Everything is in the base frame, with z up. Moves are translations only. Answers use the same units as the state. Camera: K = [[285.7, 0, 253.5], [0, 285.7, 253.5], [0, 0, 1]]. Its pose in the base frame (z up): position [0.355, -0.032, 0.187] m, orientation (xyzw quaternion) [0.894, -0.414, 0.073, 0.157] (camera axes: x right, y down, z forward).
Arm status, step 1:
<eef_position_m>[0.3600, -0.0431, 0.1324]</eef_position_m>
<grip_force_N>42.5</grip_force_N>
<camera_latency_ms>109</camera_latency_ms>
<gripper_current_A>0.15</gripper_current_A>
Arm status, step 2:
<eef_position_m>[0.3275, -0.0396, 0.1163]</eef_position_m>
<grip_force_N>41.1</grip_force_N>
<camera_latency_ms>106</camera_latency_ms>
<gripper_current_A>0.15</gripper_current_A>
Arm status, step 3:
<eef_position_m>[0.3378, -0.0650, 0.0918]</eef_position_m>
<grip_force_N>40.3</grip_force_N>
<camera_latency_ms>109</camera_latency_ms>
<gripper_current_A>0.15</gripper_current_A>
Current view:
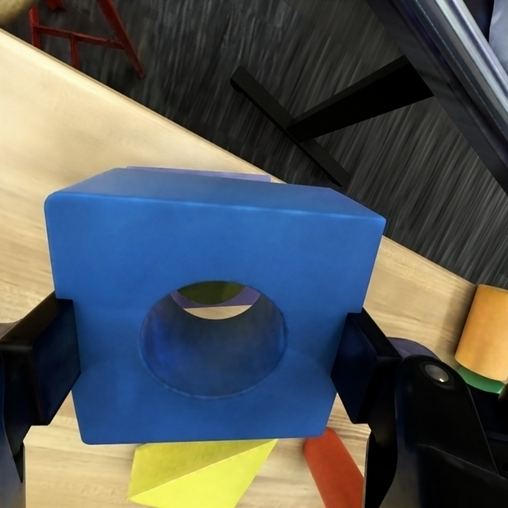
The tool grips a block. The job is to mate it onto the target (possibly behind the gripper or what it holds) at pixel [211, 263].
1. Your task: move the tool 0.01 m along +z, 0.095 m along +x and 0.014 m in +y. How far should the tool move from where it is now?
[0.0950, 0.0140, 0.0100]
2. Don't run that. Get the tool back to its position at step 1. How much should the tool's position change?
[0.0222, 0.0219, 0.0406]
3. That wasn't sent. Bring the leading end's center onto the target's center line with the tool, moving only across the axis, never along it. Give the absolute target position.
[0.3388, -0.0630, 0.0918]
